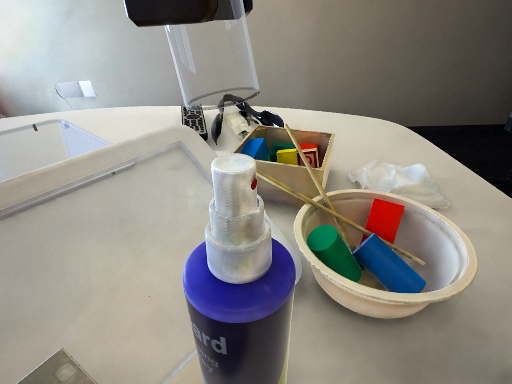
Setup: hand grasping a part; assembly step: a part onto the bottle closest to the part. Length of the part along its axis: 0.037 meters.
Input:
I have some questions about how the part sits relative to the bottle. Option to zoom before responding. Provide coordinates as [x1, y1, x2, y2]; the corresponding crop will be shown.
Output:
[110, 0, 370, 260]
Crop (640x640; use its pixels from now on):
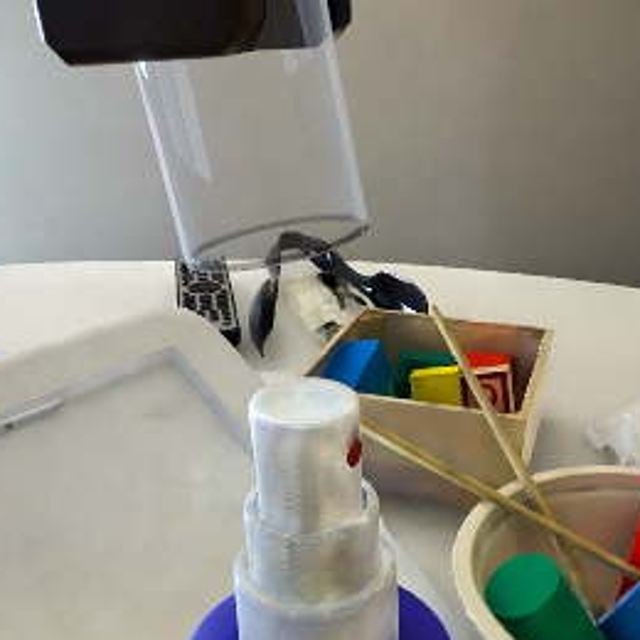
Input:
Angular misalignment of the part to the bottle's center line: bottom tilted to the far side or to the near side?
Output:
Near side
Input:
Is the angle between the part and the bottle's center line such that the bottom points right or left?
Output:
Right
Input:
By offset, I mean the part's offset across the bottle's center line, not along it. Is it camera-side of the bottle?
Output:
Yes.
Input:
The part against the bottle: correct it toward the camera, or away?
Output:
away
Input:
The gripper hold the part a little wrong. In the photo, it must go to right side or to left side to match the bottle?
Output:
Right side
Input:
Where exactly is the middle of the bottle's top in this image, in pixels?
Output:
(304, 398)
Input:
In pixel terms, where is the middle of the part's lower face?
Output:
(277, 243)
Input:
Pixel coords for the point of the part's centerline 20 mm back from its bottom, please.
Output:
(237, 61)
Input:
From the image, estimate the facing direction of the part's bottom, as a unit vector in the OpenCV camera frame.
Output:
[0.17, 0.86, 0.49]
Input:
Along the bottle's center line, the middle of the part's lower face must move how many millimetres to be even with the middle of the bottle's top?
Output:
23.1 mm
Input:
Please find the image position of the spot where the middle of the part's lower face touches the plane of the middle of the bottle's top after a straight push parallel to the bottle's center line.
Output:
(288, 410)
